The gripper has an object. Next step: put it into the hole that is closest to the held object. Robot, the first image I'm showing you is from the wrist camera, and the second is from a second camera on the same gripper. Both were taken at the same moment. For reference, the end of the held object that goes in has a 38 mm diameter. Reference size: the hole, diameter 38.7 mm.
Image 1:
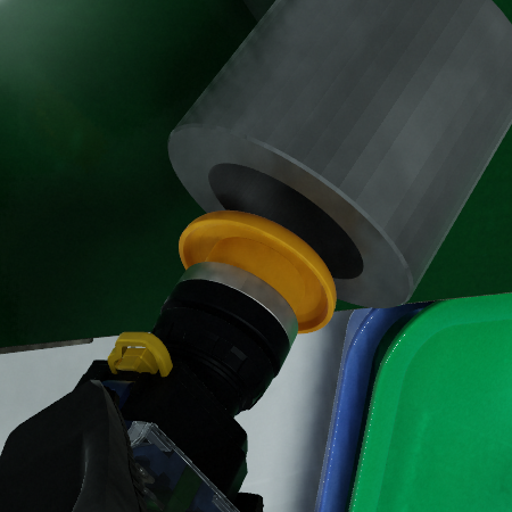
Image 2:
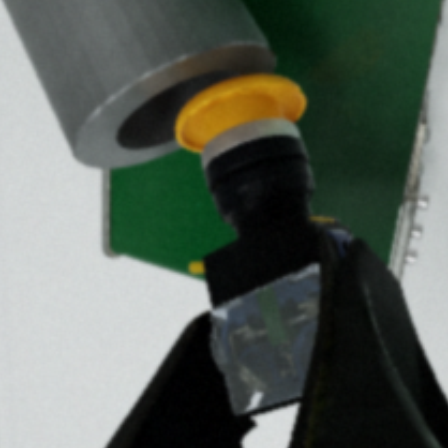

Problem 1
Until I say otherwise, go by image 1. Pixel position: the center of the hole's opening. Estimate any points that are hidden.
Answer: (283, 223)
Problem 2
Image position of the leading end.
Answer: (263, 260)
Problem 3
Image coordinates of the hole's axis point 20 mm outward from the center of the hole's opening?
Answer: (231, 300)
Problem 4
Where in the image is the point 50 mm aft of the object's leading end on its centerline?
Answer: (155, 457)
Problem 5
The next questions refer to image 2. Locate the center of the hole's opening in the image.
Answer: (182, 112)
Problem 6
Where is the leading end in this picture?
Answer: (237, 105)
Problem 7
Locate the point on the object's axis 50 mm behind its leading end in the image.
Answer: (290, 277)
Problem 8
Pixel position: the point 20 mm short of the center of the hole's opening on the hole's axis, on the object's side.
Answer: (216, 173)
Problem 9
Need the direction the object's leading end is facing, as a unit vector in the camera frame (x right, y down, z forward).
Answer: [-0.29, -0.85, 0.45]
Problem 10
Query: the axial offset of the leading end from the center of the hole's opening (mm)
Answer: 4.6 mm
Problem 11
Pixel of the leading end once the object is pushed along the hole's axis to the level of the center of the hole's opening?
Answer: (230, 92)
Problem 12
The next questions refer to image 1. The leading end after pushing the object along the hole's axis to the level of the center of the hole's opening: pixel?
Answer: (274, 244)
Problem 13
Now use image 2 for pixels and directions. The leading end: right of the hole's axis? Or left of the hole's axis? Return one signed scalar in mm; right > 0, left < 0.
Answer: 14.5
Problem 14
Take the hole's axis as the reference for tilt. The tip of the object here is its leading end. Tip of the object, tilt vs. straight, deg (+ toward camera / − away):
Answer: -10.3°
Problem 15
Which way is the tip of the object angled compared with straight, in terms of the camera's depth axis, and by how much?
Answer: Away from the camera, 10.3°
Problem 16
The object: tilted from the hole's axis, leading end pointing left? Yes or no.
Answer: no
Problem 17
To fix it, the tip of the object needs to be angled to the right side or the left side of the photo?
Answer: It needs to be angled to the left side.
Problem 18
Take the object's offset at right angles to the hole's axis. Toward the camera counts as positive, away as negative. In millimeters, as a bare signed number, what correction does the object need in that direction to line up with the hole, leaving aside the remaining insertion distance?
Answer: 4.9
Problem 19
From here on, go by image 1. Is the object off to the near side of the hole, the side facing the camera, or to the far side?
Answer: far
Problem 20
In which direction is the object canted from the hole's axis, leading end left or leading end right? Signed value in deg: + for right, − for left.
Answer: -4.7
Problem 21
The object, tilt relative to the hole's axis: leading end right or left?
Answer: left
